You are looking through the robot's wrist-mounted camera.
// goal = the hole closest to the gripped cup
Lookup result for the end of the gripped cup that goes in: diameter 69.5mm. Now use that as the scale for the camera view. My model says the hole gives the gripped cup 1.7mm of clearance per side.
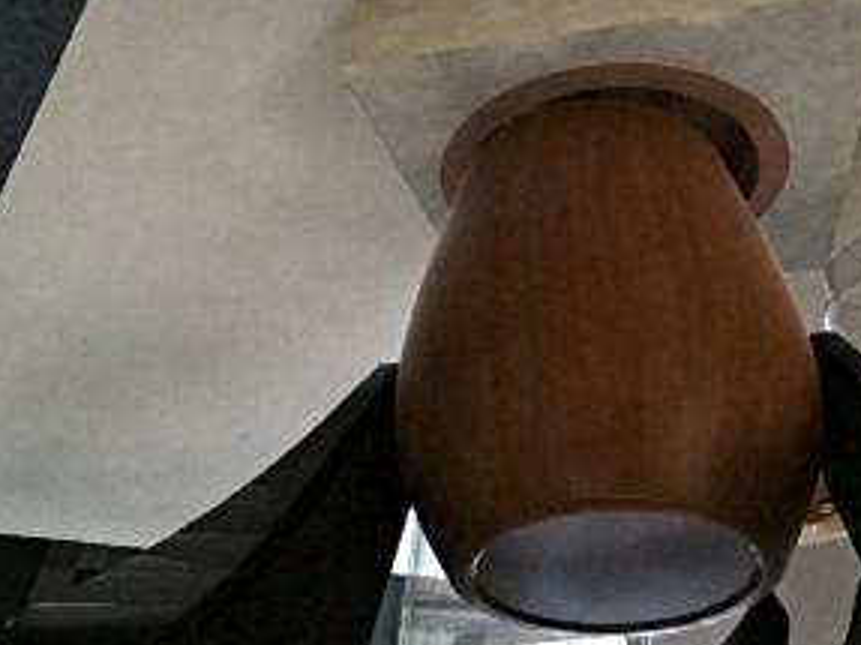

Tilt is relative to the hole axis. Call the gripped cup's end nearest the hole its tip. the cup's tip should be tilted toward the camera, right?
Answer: yes

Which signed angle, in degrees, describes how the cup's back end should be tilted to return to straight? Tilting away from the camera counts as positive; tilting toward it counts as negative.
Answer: +12.2°

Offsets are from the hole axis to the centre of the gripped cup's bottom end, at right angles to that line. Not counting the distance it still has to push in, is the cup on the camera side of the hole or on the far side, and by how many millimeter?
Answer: On the camera side, 4.0 mm.

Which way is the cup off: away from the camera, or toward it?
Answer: toward
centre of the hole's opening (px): (613, 185)
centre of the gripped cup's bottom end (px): (595, 206)
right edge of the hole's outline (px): (758, 176)
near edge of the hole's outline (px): (608, 87)
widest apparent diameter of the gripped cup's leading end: 271 px
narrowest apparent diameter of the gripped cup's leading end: 196 px
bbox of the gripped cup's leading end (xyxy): [460, 96, 729, 294]
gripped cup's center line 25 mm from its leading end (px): (599, 289)
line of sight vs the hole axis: 54.9°
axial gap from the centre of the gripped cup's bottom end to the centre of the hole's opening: 8.6 mm
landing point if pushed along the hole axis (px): (593, 177)
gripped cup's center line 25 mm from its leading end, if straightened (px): (600, 302)
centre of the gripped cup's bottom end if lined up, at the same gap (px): (616, 214)
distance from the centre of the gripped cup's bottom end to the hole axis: 6.4 mm
